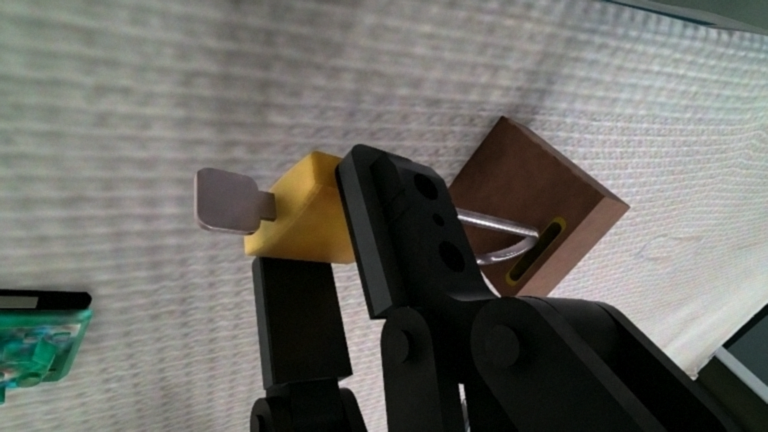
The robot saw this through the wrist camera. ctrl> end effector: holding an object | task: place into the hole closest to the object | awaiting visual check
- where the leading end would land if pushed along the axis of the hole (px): (534, 252)
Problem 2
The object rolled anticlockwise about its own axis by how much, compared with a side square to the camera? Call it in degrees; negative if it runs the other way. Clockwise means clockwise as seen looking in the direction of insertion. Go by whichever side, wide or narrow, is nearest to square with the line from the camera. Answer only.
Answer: 32
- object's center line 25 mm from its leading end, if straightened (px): (481, 242)
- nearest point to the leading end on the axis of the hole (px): (521, 250)
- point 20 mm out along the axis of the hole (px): (504, 246)
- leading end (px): (521, 249)
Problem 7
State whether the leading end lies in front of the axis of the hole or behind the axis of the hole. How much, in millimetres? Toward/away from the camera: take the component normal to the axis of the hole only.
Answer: 0.1 mm in front
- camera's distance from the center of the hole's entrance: 18.5 cm
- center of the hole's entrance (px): (534, 252)
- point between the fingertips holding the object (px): (333, 231)
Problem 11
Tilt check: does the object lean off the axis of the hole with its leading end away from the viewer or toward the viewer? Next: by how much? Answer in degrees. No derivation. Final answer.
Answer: 1 degree away
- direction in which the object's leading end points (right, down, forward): [0.76, 0.15, 0.63]
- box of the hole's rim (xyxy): [509, 222, 561, 280]
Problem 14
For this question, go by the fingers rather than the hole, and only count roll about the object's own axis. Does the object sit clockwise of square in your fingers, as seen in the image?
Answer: Yes
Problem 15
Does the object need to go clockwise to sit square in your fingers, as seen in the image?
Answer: No
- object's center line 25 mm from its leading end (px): (482, 243)
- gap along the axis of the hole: 9.1 mm
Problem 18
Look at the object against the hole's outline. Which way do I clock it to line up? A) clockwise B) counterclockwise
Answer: B
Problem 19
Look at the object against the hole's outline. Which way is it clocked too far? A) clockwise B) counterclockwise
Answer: A
